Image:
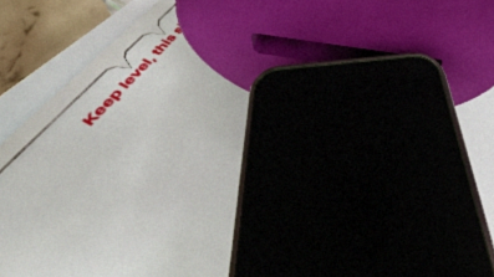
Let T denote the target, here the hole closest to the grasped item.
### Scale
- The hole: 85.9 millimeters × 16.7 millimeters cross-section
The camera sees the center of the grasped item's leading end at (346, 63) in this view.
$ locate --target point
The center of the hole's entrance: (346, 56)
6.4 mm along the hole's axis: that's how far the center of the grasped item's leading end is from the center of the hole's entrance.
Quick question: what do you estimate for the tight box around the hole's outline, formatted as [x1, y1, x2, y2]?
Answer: [250, 32, 444, 77]
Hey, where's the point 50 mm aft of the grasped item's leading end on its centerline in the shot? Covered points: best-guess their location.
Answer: (356, 188)
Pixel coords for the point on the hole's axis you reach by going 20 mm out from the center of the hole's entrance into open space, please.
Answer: (341, 96)
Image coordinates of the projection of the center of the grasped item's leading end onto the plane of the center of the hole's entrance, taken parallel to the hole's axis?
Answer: (347, 50)
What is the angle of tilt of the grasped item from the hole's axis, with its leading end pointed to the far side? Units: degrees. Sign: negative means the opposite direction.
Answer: 1
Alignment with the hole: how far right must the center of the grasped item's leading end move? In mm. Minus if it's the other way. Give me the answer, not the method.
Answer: -0.2
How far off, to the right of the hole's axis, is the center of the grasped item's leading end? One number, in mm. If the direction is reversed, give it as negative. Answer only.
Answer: 0.2
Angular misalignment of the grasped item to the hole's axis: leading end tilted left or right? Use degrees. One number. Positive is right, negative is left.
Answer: -10
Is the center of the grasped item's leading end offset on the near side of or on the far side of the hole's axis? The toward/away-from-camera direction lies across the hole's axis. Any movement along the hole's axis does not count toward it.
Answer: Near side
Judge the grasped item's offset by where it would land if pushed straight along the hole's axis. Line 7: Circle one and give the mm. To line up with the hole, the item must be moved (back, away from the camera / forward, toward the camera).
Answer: Back, away from the camera, 4.8 mm
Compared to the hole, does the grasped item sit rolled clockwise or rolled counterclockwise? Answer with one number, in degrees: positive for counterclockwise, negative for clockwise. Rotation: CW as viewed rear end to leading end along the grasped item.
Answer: 10
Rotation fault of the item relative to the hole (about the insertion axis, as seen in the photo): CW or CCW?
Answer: CCW
